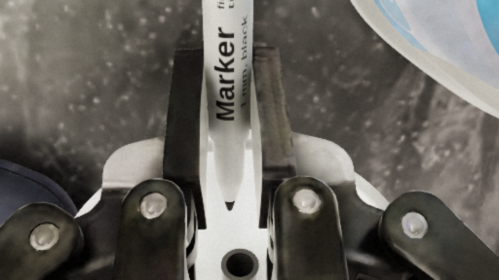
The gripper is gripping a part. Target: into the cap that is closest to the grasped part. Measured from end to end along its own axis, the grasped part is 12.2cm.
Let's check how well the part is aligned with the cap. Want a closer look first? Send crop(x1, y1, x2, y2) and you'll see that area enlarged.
crop(140, 90, 330, 280)
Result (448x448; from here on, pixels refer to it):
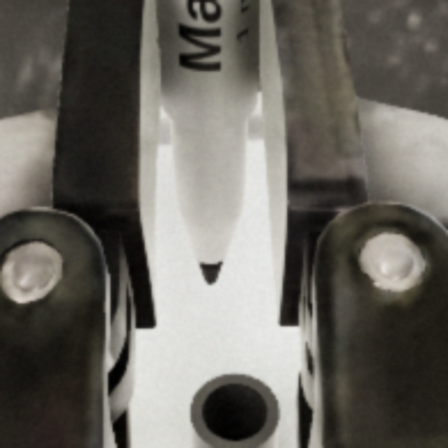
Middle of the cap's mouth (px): (234, 411)
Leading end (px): (210, 282)
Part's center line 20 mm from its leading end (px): (209, 182)
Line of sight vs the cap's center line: 31 deg
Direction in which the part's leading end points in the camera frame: [-0.02, 0.68, 0.74]
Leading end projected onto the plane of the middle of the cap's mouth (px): (210, 399)
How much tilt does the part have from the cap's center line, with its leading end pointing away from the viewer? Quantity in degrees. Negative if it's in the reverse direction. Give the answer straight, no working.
1
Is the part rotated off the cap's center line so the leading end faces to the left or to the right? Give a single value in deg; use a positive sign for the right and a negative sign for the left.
1
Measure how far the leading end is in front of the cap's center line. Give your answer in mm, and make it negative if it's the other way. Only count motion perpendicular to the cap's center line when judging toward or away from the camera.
-1.9
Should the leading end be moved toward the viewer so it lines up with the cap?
Yes
